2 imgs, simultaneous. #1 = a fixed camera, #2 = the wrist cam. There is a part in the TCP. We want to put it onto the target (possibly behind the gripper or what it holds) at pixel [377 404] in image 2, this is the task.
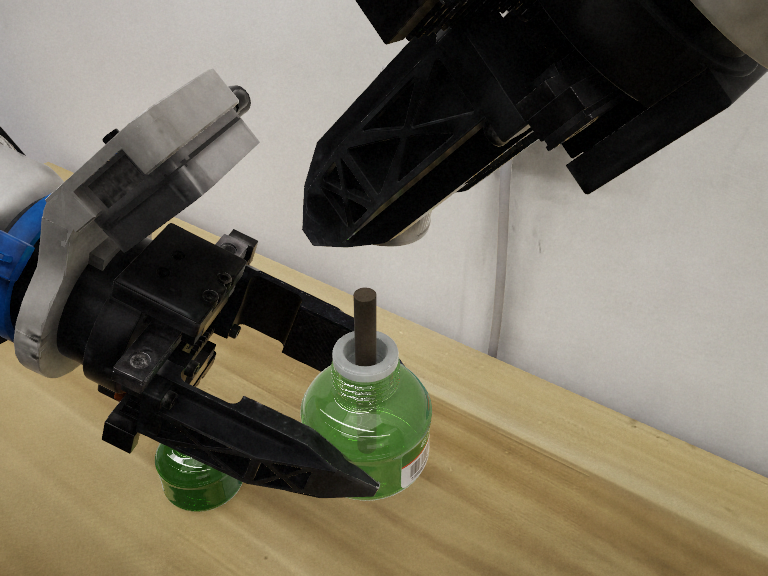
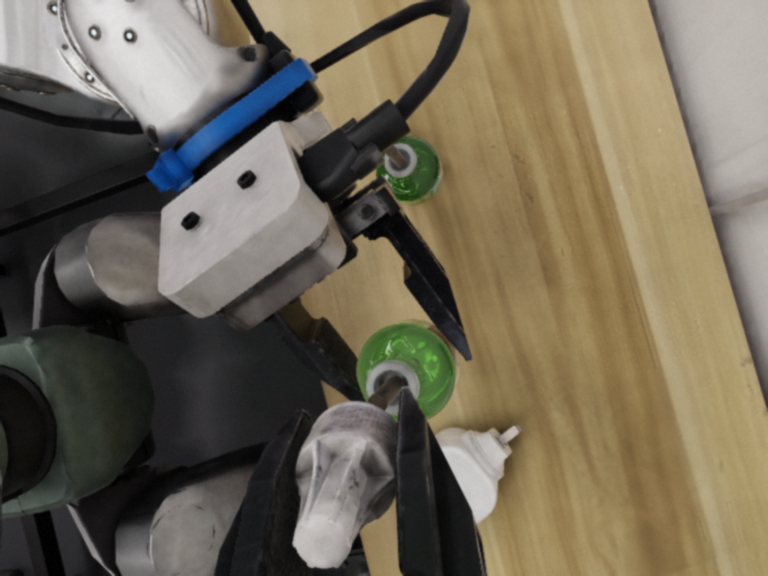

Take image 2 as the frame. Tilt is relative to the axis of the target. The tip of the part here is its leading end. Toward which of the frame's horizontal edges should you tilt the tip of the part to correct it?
Toward the bottom edge

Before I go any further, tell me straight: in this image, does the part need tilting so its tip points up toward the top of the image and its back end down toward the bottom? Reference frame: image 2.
No

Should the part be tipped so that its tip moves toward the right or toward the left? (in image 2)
Its tip should move toward the right.

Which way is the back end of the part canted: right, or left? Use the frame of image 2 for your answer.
It's canted right.

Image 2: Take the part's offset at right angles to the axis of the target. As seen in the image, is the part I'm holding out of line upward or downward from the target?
downward

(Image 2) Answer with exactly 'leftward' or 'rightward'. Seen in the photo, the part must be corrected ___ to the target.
leftward

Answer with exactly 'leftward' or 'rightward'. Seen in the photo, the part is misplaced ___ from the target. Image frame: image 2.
rightward
